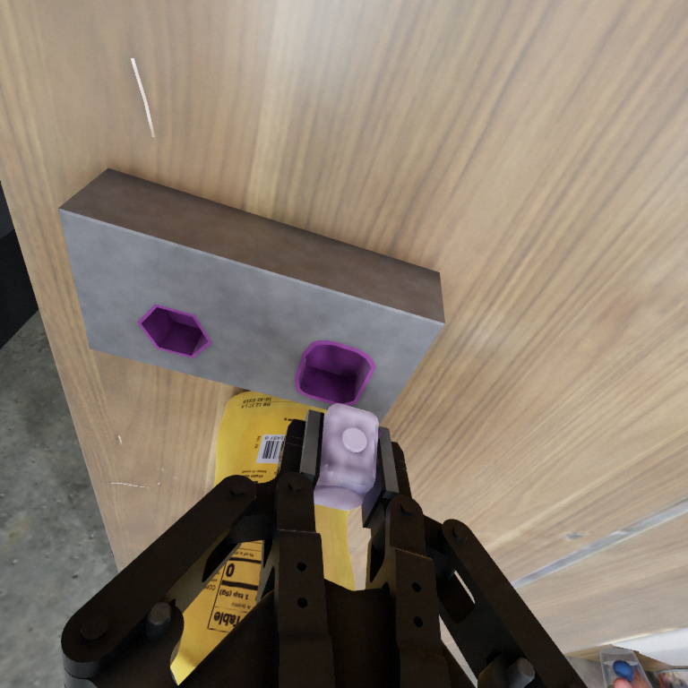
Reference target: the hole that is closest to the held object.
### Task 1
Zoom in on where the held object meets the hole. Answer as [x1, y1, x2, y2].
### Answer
[210, 300, 490, 580]
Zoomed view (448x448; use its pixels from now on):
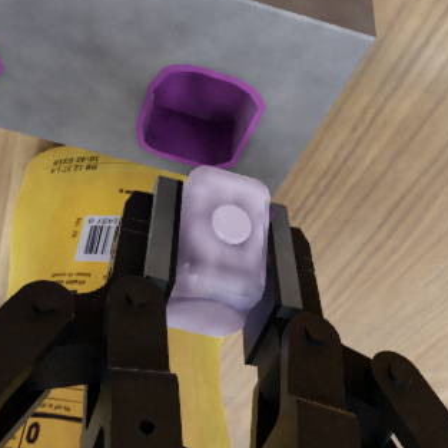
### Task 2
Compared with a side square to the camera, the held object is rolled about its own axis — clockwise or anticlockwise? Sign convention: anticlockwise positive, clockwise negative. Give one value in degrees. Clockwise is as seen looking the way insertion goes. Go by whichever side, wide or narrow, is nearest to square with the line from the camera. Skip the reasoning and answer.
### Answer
-14
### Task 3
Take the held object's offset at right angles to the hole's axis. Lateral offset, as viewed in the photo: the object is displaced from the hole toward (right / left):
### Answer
Right
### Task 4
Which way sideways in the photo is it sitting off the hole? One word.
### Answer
right
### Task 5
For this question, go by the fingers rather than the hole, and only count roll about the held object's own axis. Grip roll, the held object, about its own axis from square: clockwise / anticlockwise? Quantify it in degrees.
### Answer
Clockwise, 1 degree
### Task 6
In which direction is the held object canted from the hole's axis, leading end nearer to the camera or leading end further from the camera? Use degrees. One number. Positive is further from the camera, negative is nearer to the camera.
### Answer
-4
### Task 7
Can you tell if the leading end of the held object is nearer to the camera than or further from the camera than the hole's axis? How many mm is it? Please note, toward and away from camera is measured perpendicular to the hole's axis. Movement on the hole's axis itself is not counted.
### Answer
Further, 2 mm
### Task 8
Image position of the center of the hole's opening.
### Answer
[197, 120]
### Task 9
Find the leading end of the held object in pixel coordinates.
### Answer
[217, 196]
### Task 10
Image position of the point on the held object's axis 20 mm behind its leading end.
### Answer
[209, 264]
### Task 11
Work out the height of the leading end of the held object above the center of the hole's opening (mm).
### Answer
24 mm
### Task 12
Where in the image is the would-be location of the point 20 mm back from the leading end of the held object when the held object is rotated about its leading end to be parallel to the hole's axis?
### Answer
[209, 262]
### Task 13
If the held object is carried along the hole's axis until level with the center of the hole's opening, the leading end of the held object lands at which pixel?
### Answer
[225, 128]
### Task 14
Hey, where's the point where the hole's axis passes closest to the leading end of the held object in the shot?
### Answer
[186, 188]
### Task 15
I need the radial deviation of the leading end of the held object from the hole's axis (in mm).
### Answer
9 mm
